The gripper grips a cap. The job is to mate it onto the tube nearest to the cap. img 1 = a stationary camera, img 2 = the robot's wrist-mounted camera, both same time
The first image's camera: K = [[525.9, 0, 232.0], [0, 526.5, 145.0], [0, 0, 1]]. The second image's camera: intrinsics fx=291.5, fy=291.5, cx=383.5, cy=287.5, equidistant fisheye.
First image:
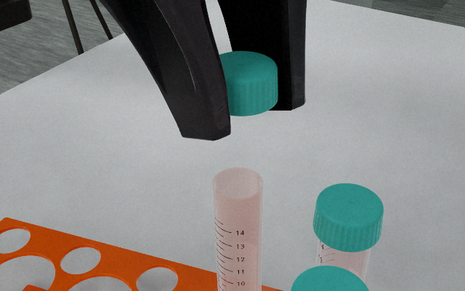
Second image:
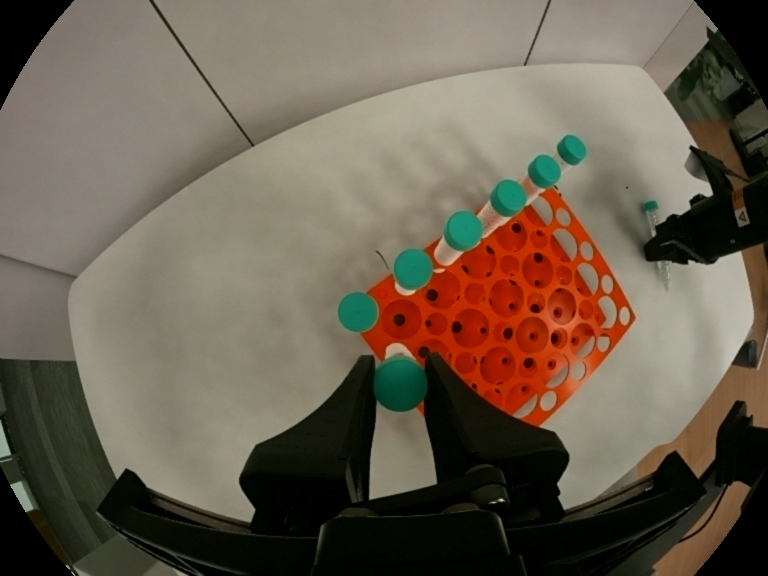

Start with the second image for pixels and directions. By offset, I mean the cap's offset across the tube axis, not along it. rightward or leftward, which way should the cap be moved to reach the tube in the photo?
rightward

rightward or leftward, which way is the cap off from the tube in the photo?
leftward
